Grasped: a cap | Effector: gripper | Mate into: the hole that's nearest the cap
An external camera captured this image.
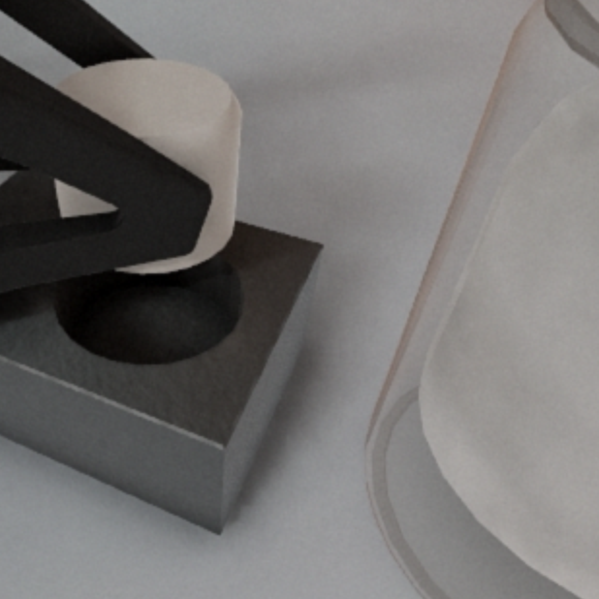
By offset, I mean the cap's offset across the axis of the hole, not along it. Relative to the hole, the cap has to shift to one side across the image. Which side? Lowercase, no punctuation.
left
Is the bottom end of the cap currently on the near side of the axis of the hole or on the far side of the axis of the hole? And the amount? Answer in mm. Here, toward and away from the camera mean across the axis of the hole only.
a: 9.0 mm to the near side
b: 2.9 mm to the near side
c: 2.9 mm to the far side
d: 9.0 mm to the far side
d
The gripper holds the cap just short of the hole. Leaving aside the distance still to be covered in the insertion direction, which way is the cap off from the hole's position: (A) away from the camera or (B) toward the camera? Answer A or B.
A
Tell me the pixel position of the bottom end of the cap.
[148, 219]
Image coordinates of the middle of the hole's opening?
[148, 293]
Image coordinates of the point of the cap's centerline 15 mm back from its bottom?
[144, 159]
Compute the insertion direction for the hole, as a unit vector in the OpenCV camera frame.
[0.01, 0.71, 0.71]
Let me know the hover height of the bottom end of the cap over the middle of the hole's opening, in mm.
14.0
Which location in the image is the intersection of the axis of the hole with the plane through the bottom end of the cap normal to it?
[144, 245]
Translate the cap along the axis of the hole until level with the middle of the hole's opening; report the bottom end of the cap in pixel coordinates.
[152, 266]
